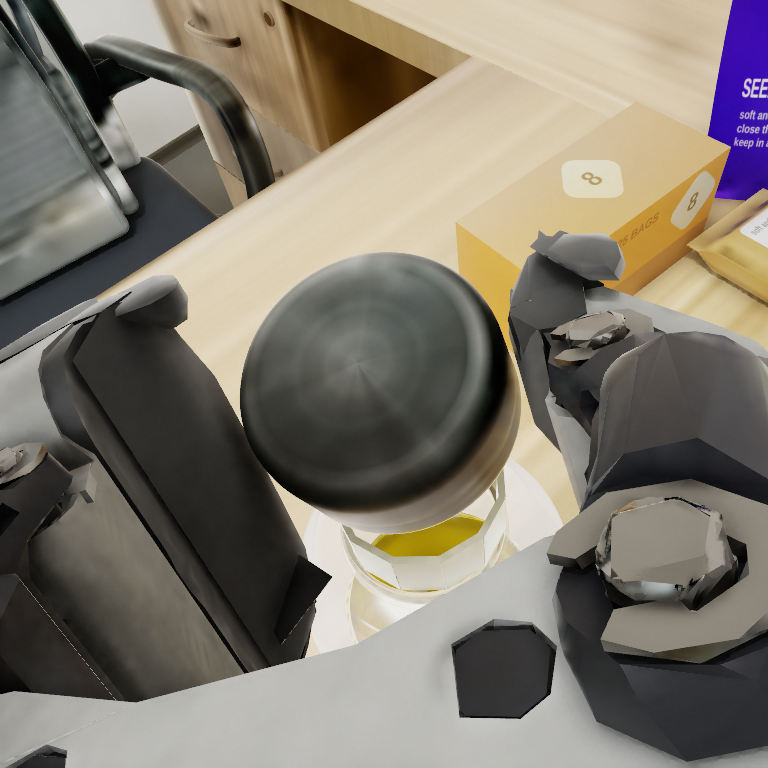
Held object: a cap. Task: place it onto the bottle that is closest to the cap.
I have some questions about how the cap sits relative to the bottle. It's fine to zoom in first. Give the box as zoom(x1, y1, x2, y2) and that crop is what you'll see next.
zoom(150, 150, 610, 610)
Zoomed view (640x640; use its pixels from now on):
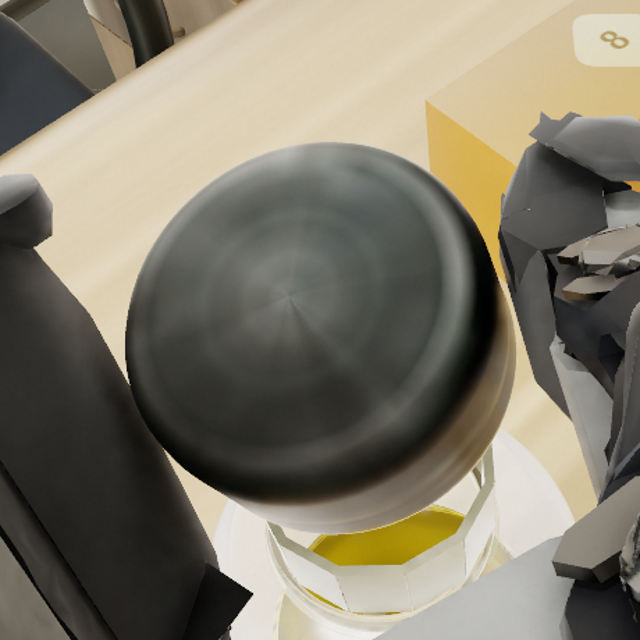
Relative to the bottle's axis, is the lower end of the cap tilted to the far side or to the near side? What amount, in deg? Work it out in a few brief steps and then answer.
Lower end at (343, 363)
10 mm back along its center line: (318, 331)
If it were straight, that would be at (332, 316)
The difference has a component of 10.2 px to the near side
At about 7.29 px/mm, that's 10.2 / 7.29 = 1.4 mm
Its upper end leans asin(1.4 / 10) = 8° that way, so its lower end points to the far side
=> far side, 8°
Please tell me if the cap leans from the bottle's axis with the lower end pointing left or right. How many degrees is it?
right, 11°
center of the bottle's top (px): (370, 457)
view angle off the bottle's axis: 27°
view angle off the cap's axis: 27°
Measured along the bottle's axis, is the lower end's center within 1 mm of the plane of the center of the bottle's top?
no
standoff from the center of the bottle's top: 26.1 mm
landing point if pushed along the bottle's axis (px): (366, 459)
